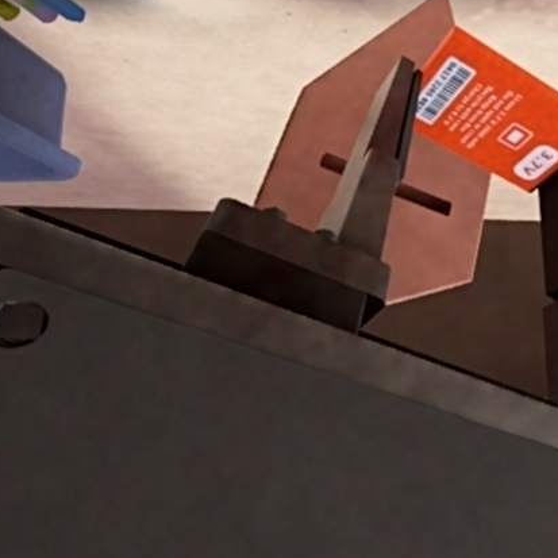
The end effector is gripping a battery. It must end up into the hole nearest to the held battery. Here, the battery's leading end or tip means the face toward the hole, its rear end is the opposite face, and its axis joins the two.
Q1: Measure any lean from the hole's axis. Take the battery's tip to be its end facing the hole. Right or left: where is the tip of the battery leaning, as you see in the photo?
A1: left
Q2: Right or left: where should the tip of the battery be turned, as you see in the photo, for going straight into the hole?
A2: right
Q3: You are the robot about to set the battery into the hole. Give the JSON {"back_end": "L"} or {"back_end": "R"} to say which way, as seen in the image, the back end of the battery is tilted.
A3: {"back_end": "R"}
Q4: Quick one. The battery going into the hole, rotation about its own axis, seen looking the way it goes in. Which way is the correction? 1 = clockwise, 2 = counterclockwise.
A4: 2
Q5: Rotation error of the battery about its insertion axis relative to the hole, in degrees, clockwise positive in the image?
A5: +4
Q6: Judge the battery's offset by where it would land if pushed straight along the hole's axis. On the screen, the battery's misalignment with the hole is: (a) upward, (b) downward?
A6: (b) downward
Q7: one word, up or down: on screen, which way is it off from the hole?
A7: down
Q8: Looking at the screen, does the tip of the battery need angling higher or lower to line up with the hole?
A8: Higher
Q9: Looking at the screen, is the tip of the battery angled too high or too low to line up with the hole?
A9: Too low
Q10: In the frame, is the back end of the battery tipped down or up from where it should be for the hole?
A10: up
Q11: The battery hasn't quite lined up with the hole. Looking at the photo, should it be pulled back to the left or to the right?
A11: It should be pulled back to the left.
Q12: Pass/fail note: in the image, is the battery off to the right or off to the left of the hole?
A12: Off to the right
